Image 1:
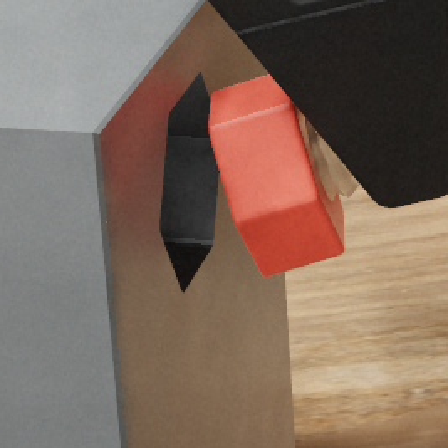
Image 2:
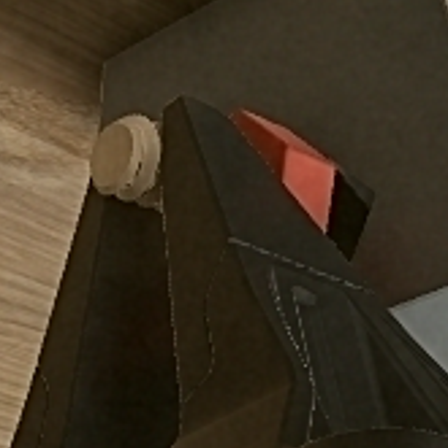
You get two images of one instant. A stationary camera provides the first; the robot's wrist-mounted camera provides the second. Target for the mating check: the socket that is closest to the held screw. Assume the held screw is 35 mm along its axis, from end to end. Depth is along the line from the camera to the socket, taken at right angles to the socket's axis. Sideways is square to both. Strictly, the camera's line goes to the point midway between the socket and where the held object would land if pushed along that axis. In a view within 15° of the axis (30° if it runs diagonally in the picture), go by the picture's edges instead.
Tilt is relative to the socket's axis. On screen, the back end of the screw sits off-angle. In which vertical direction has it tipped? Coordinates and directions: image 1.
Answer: Up
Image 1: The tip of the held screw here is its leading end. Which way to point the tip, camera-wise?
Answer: Away from the camera.
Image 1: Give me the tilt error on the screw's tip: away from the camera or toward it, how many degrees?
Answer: Toward the camera, 6°
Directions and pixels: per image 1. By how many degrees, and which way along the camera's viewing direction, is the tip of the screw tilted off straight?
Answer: 6° toward the camera
